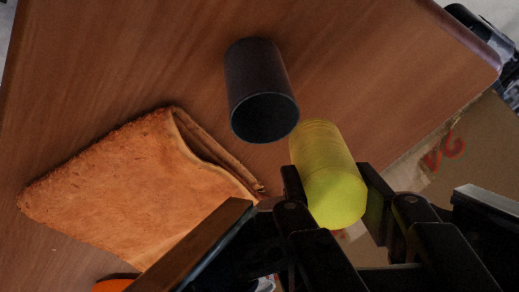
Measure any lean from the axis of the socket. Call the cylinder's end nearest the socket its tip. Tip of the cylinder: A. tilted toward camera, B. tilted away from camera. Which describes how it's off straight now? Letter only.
B
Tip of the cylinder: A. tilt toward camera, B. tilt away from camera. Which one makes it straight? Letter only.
A
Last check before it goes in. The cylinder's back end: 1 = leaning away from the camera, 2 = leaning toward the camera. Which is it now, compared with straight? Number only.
2
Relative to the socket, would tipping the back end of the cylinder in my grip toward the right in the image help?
Yes
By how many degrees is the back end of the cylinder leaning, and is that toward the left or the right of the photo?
2°, toward the left.
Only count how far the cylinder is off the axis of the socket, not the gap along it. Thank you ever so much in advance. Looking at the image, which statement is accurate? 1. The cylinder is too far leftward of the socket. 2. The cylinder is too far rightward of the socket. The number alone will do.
2
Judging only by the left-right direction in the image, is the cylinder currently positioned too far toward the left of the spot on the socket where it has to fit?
No
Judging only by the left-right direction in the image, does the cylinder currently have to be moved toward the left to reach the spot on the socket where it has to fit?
Yes
